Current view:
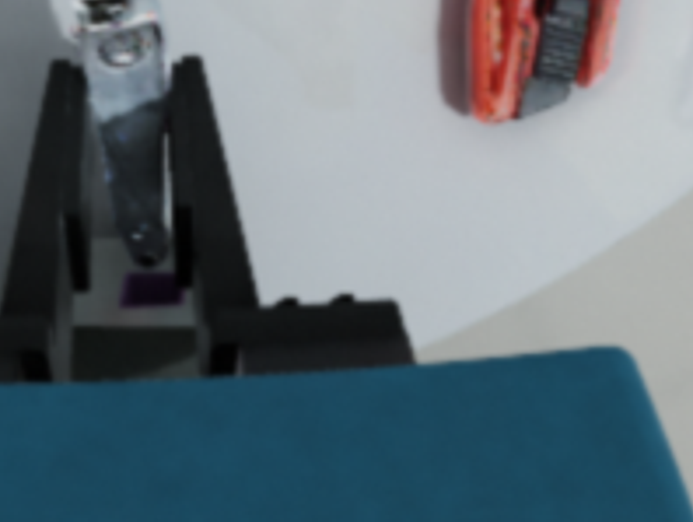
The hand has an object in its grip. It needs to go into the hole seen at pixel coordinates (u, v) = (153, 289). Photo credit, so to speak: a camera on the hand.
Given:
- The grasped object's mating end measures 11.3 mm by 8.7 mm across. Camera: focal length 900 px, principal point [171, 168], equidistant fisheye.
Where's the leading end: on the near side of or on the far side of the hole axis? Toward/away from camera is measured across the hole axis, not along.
Far side
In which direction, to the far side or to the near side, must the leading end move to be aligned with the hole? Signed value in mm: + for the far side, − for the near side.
-9.6
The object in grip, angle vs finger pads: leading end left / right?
Right
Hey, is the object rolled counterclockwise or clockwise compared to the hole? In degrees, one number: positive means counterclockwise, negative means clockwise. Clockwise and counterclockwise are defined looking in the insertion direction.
5
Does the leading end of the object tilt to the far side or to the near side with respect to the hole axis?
Far side
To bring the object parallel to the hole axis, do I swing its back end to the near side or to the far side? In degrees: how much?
9 deg to the far side
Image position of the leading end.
[148, 259]
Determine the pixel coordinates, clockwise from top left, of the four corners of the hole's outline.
[127, 274], [182, 274], [179, 305], [123, 305]
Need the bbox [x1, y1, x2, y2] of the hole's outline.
[123, 274, 182, 305]
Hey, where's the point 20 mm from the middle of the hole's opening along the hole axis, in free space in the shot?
[146, 225]
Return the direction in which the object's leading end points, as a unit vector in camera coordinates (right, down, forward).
[0.05, 0.69, 0.72]
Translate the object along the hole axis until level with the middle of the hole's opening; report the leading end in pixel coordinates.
[148, 262]
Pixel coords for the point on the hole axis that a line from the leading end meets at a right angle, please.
[152, 286]
